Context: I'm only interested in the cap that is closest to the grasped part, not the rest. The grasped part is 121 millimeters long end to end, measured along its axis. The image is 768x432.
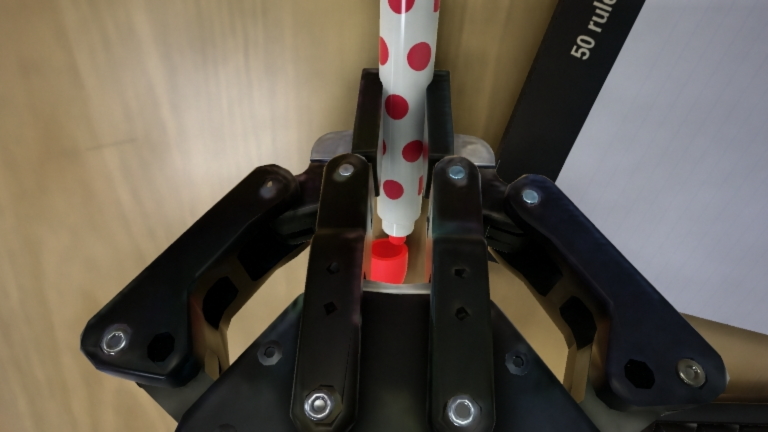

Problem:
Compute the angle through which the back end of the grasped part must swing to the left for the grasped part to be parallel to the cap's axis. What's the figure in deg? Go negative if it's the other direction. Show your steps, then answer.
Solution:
Leading end at [397, 241]
50 mm back along its center line: [403, 129]
If it were straight, that would be at [400, 120]
The difference has a component of 2.8 px to the right
At about 2.88 px/mm, that's 2.8 / 2.88 = 1.0 mm
Its back end leans asin(1.0 / 50) = 1° that way, so its leading end points to the left
So: 1

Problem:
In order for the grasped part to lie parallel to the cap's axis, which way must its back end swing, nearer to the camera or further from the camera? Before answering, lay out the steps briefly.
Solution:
If it were straight, the grasped part would be seen about 59° from end-on
It's seen about 49° from end-on
Its back end leans 59 - 49 = 10° nearer to the camera, so its leading end points further from the camera
So: further

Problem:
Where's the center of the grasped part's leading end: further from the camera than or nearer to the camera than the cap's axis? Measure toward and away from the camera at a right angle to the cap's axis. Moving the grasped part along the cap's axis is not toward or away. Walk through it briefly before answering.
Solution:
Leading end at [397, 241], cap at [386, 249]
Gap along the axis ≈ 2.6 mm
Pushed straight in, it lands at [397, 246]
Its miss has a component of 2.8 px further from the camera
Scale that way ≈ 1.28 px/mm
Offset = 2.8 / 1.28 = 2.2 mm
So: further
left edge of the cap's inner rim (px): [370, 248]
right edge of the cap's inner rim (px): [403, 249]
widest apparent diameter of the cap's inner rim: 32 px
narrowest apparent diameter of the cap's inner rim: 17 px
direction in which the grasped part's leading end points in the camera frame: [-0.02, 0.80, 0.61]
